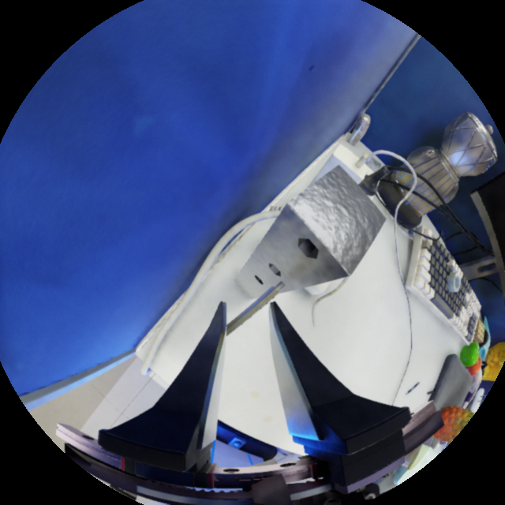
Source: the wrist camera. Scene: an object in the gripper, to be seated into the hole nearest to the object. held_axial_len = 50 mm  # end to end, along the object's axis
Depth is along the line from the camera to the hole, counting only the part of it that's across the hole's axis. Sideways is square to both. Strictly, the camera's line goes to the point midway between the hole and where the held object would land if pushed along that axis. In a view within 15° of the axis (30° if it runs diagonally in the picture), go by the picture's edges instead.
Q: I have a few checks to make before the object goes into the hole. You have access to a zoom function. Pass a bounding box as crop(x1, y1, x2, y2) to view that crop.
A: crop(210, 240, 310, 340)
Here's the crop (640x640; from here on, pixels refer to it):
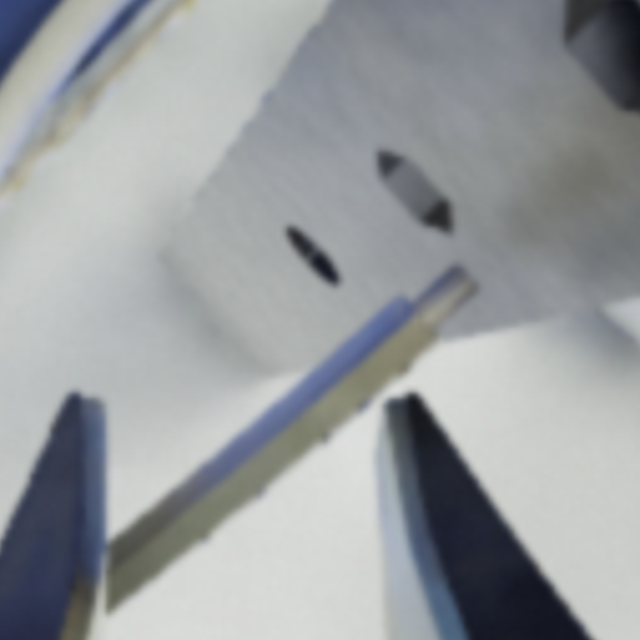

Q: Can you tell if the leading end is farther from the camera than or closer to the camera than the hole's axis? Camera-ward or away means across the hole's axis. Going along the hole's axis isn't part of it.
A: Closer

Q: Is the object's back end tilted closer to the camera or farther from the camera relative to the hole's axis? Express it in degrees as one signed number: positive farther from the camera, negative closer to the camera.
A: 18

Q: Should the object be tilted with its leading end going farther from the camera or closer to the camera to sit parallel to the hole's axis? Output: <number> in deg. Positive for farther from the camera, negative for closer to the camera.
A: 18

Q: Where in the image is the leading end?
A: (468, 275)

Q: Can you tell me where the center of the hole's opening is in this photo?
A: (414, 192)

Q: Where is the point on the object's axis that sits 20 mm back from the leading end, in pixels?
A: (282, 438)

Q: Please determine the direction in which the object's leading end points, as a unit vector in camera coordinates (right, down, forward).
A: [0.74, -0.67, 0.01]

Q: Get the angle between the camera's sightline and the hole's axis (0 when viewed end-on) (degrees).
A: 70

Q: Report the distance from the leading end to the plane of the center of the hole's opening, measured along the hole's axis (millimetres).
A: 2

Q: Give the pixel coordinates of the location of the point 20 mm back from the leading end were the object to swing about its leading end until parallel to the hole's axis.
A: (288, 447)

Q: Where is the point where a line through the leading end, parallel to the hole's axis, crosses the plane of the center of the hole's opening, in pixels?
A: (487, 256)

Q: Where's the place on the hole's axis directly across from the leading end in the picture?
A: (395, 209)
